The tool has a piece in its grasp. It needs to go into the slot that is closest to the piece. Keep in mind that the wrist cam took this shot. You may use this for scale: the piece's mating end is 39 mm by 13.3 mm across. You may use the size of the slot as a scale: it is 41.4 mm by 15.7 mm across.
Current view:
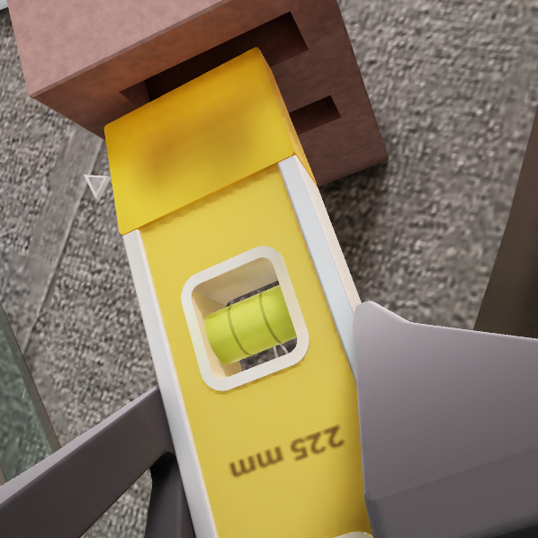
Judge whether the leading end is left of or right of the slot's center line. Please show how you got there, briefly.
Leading end at (186, 96), slot at (215, 70)
Gap along the axis ≈ 4.2 mm
Pushed straight in, it lands at (181, 79)
Its miss has a component of 35.2 px left
Scale that way ≈ 4.42 px/mm
Offset = 35.2 / 4.42 = 8.0 mm
Answer: Left
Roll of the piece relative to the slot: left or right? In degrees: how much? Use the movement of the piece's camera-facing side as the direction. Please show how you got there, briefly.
Across its leading end, its midline runs from (113, 133) to (264, 56)
Matched to the slot, that would run from (114, 134) to (263, 55)
So it's rolled about 1° right
Answer: Right, 1 deg
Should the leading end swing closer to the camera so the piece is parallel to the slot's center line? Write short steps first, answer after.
If it were straight, the piece would be seen about 59° from end-on
It's seen about 51° from end-on
Its tail end leans 59 - 51 = 8° closer to the camera, so its leading end points farther from the camera
Answer: Yes
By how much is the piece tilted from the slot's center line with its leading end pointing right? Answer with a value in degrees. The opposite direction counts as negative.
-1
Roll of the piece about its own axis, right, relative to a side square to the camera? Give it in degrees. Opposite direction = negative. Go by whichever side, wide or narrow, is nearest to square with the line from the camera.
-17
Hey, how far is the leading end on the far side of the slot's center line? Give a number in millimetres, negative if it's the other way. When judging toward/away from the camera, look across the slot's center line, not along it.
0.1
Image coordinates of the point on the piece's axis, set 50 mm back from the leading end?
(249, 298)
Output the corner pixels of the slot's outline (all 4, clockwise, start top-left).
(118, 92), (290, 11), (308, 49), (154, 119)
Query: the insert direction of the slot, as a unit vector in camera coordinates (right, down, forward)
[-0.28, -0.94, 0.17]
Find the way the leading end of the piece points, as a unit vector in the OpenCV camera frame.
[-0.31, -0.90, 0.31]
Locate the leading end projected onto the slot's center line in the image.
(220, 86)
